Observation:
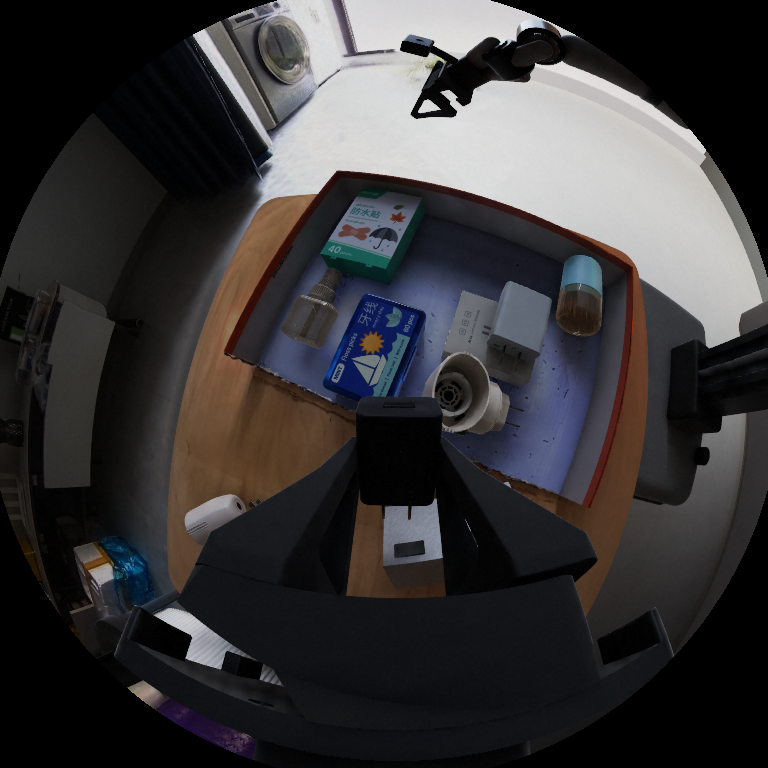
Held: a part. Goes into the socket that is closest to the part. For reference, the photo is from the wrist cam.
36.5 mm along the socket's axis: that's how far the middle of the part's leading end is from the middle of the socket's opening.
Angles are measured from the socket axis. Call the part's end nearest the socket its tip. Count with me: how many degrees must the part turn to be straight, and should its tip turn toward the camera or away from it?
3 degrees, away from the camera.

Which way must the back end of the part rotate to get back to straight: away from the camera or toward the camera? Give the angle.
Toward the camera, 3°

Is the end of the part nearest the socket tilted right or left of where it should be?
left

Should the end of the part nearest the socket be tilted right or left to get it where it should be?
right

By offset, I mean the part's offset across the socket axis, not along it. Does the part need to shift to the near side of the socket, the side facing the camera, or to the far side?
far

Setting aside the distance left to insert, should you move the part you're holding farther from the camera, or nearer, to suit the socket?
Farther

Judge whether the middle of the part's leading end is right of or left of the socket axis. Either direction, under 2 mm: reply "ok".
ok
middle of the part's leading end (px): [396, 515]
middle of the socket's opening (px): [409, 549]
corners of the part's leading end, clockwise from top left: [382, 511], [410, 511], [410, 520], [381, 519]
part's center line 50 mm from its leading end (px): [398, 426]
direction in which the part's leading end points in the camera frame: [0.00, 0.95, 0.31]
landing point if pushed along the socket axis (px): [408, 551]
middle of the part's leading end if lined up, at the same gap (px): [396, 513]
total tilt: 14°
